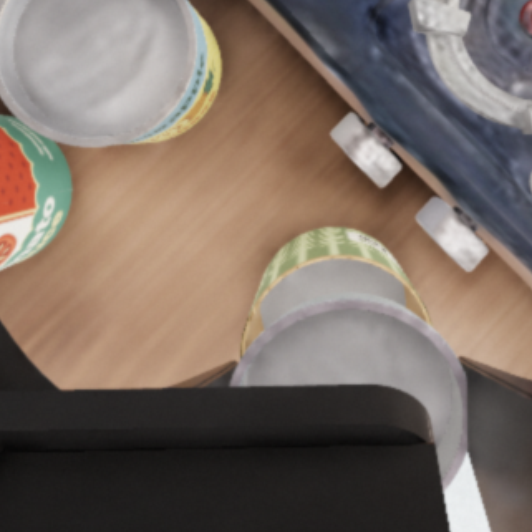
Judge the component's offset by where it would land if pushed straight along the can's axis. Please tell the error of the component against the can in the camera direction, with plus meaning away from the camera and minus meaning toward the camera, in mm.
+1.7 mm
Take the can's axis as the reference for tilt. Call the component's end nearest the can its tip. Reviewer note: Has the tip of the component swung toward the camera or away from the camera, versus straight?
The tip has swung 6° toward the camera.
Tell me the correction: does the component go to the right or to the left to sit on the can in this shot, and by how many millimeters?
To the left, 1.0 millimeters
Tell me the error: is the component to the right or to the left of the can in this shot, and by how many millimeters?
To the right, 1.0 millimeters
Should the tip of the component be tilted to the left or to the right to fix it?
The tip should be tilted to the left.
